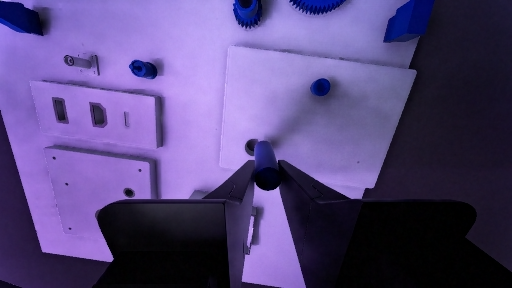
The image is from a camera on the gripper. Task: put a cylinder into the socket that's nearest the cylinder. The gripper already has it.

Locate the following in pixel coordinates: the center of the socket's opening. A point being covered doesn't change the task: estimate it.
(253, 147)
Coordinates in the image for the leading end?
(263, 148)
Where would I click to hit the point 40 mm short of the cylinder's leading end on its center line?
(266, 171)
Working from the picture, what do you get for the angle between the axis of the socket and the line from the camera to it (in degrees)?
17 deg
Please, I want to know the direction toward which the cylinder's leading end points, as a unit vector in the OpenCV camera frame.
[-0.01, -0.33, 0.94]
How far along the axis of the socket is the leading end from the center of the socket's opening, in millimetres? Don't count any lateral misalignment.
Hard to tell at this size: probably 5 to 21 mm. A closer look would help.
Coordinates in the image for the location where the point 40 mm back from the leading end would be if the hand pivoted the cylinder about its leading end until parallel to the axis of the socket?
(263, 168)
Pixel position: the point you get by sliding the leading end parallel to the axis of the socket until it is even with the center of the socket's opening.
(263, 146)
